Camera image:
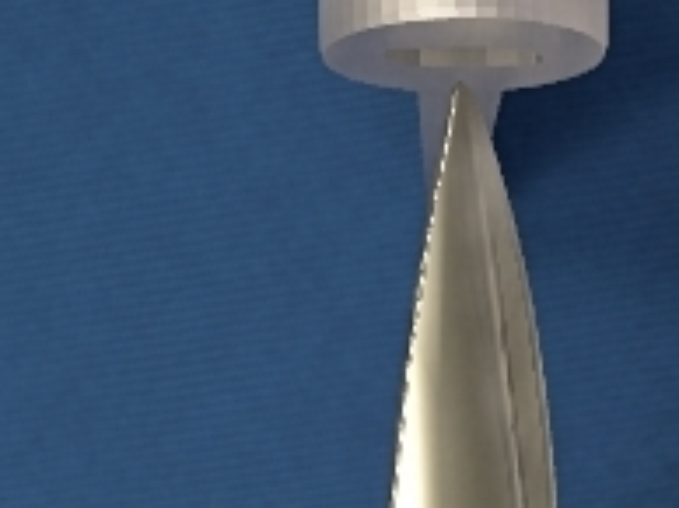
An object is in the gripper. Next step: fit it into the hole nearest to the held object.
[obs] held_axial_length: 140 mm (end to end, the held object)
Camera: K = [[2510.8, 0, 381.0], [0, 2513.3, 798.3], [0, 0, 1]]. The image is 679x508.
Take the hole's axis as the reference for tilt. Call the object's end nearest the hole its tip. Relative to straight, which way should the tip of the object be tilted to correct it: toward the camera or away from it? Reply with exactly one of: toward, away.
toward
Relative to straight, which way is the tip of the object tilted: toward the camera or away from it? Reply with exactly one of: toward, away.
away
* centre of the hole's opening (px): (463, 56)
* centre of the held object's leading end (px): (464, 85)
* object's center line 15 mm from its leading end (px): (466, 324)
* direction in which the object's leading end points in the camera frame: [-0.01, -1.00, 0.08]
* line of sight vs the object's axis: 70°
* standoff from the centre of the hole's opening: 1.7 mm
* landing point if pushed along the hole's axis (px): (464, 56)
